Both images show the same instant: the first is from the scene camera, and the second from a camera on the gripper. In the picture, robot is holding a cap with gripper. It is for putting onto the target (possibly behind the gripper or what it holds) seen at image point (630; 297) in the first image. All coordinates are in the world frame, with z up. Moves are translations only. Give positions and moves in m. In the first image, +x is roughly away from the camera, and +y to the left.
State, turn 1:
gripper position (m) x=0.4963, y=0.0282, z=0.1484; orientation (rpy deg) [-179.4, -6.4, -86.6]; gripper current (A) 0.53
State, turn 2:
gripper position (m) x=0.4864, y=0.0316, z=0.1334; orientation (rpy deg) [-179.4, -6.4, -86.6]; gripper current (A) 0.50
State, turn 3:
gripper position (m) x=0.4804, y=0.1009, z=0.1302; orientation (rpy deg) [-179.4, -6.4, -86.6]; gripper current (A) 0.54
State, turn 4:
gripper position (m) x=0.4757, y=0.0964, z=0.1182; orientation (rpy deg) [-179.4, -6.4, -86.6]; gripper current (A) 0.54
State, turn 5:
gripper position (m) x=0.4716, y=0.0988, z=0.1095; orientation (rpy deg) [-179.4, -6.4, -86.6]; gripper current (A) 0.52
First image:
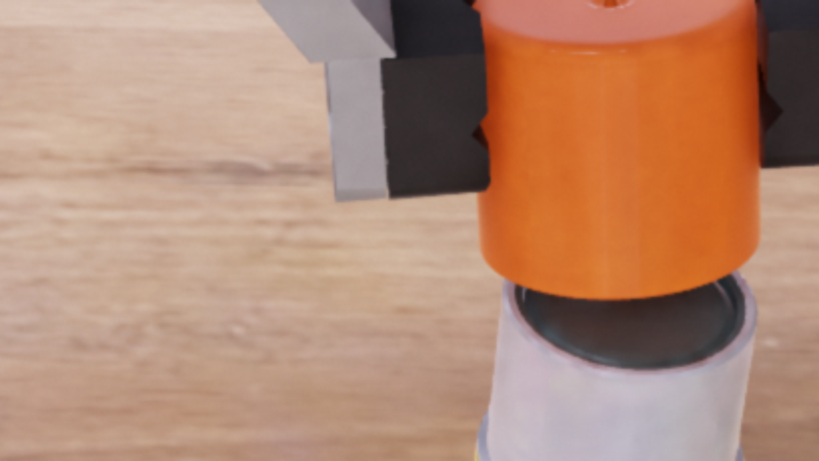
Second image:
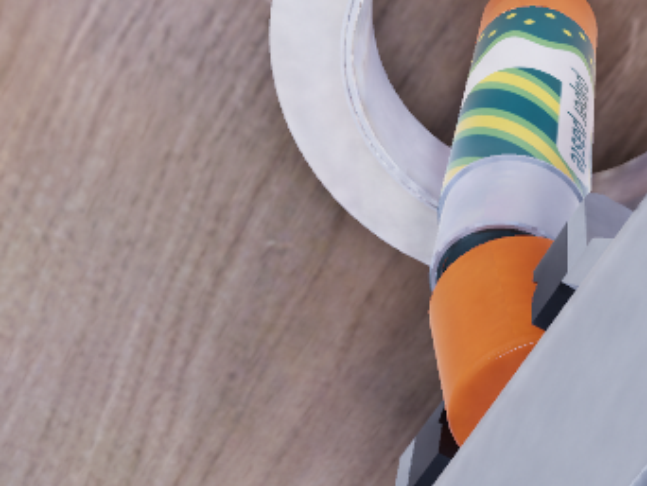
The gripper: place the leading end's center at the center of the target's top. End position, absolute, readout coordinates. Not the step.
x=0.4702, y=0.0972, z=0.1037

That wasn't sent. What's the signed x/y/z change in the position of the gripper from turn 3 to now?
x=-0.0088, y=-0.0021, z=-0.0207

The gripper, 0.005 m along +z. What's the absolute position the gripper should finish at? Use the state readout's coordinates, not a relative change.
x=0.4716, y=0.0988, z=0.1145
